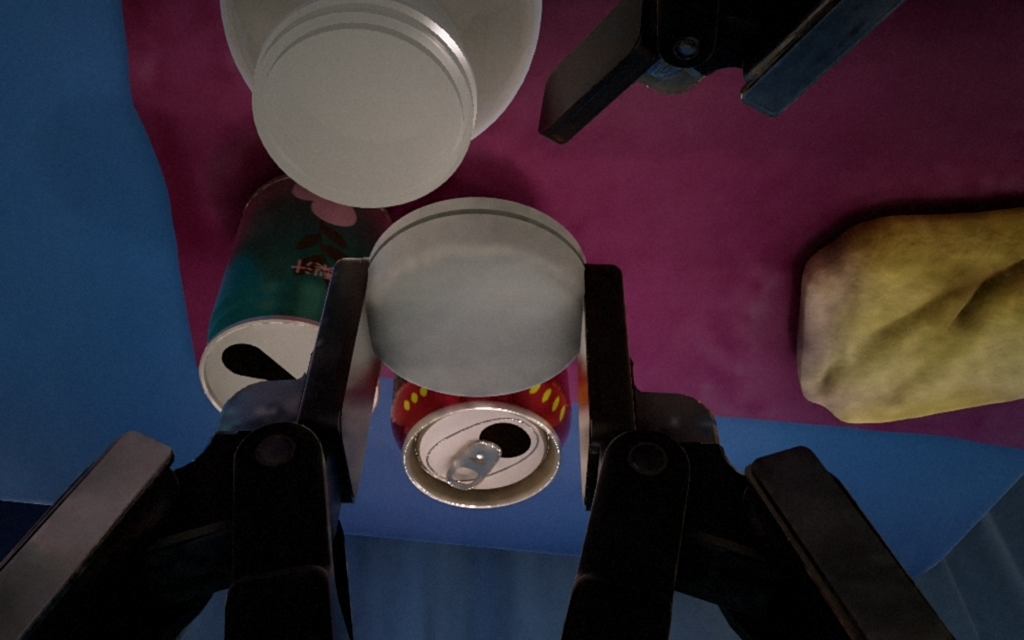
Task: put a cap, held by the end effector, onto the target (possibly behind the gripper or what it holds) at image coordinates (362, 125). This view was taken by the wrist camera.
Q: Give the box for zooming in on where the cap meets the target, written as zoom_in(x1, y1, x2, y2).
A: zoom_in(150, 0, 770, 620)
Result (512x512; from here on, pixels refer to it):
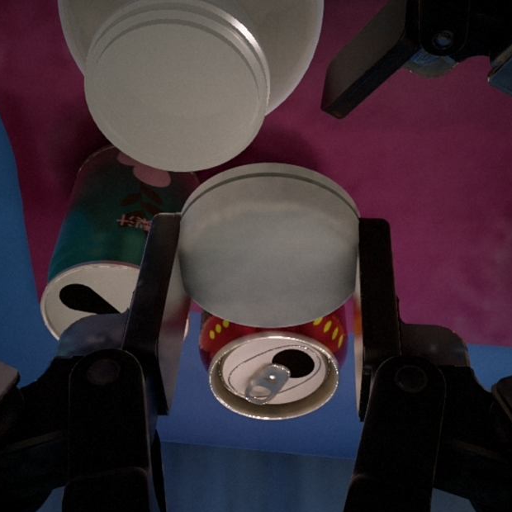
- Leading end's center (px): [270, 232]
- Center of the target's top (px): [175, 103]
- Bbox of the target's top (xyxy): [89, 23, 258, 172]
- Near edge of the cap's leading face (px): [280, 162]
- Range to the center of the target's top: 16.3 cm
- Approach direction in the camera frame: [-0.03, -0.67, 0.74]
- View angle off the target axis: 31°
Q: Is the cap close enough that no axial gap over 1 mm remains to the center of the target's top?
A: No
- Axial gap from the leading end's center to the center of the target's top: 16 mm
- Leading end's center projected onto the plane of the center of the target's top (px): [270, 187]
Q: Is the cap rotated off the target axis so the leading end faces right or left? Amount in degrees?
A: 0°
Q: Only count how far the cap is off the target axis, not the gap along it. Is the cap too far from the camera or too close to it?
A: Too far from the camera, by 20 mm.
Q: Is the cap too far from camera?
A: Yes
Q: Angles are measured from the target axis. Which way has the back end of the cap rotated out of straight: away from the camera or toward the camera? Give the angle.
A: Away from the camera, 6°
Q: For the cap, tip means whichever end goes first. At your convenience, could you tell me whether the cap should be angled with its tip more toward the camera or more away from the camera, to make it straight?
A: Away
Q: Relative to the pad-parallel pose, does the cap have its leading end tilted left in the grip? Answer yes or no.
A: Yes
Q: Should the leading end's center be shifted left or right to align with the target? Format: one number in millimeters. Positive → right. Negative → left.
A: -22
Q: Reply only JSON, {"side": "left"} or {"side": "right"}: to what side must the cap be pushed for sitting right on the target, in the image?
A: {"side": "left"}
